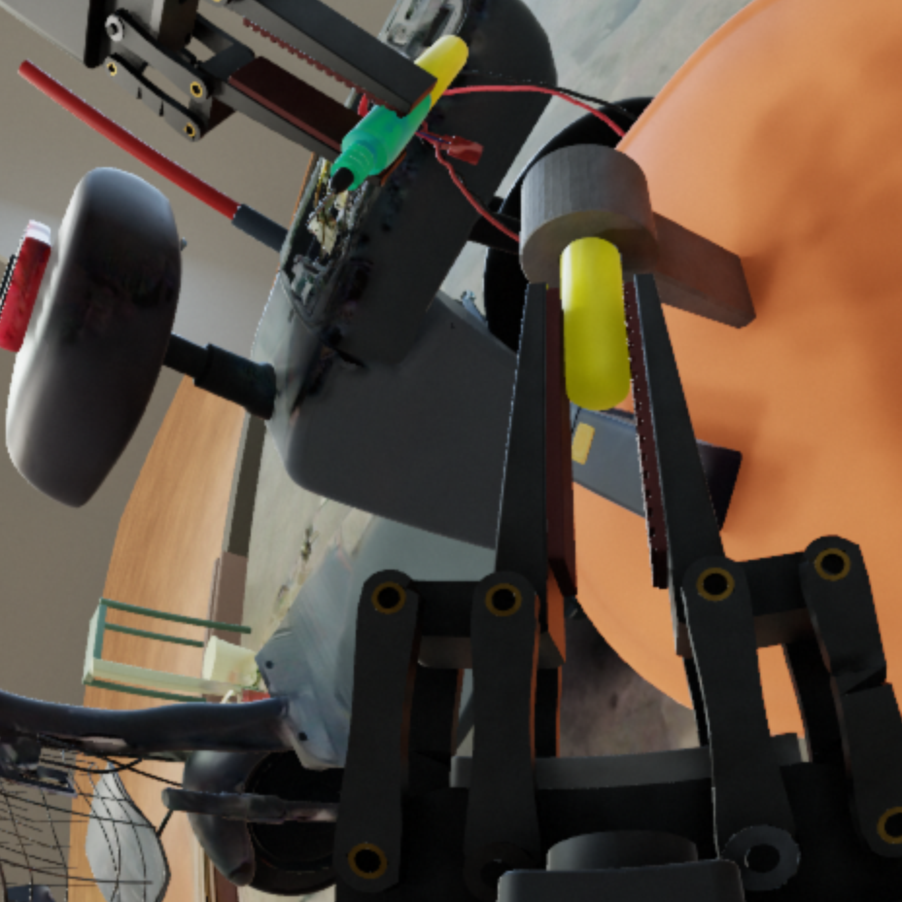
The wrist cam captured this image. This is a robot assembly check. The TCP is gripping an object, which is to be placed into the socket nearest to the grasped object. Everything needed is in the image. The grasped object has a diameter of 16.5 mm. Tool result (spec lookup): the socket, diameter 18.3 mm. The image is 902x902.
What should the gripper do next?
Swing the object's rear end 6 deg away from the viewer, pivoting on its leading end. Shift the object 4.9 mm away from the viewer. Then slide it straight in.
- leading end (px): [590, 259]
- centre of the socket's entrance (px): [590, 260]
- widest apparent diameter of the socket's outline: 63 px
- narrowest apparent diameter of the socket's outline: 43 px
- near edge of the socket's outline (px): [588, 238]
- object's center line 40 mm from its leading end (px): [596, 368]
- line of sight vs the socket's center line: 47 deg
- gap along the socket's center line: 4.0 mm
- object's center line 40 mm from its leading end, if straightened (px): [600, 379]
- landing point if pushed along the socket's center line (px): [589, 248]
